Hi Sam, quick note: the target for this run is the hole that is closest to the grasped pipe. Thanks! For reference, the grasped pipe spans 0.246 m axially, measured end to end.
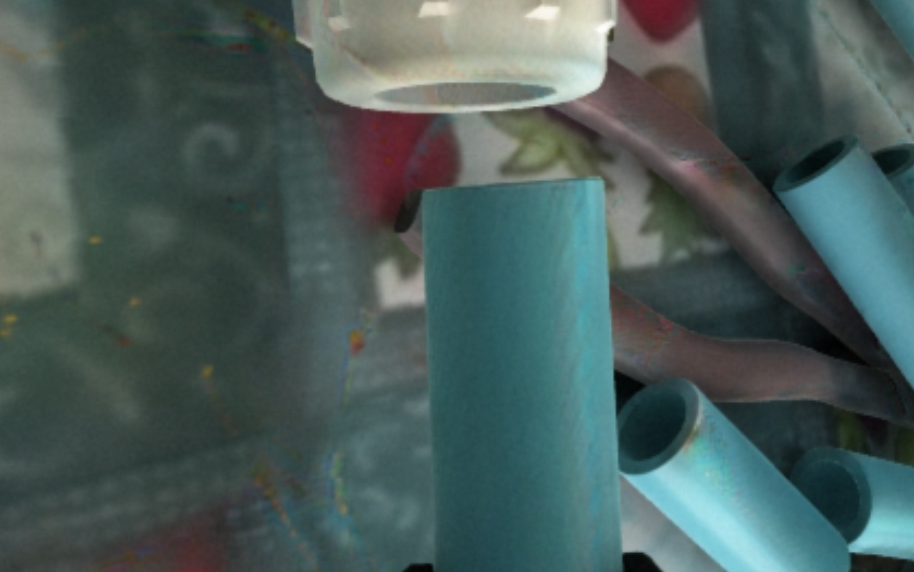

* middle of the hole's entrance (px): [464, 96]
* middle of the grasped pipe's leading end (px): [512, 179]
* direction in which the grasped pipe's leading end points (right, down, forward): [-0.04, -1.00, 0.05]
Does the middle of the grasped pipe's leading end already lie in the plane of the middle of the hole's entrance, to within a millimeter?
no
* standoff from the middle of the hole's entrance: 10.9 mm
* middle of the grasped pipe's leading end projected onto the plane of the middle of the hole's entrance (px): [508, 85]
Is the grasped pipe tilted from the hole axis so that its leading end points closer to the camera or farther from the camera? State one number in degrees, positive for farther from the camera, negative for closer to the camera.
0.8
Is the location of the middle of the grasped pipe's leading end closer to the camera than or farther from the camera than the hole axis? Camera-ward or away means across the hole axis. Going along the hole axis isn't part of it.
closer
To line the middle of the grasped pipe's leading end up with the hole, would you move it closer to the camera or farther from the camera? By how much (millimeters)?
farther, 7.3 mm
